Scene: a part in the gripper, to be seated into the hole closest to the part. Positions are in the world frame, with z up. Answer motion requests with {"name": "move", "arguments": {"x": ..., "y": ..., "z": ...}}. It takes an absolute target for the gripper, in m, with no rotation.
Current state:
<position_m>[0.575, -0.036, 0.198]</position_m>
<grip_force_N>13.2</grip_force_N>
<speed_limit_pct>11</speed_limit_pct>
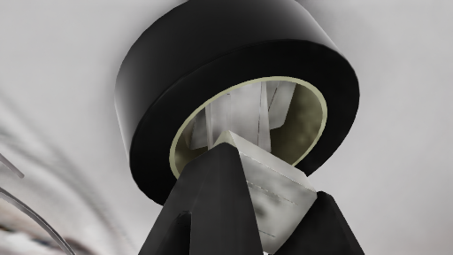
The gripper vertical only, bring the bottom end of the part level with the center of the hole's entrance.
{"name": "move", "arguments": {"x": 0.575, "y": -0.036, "z": 0.191}}
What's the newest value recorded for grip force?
13.2 N
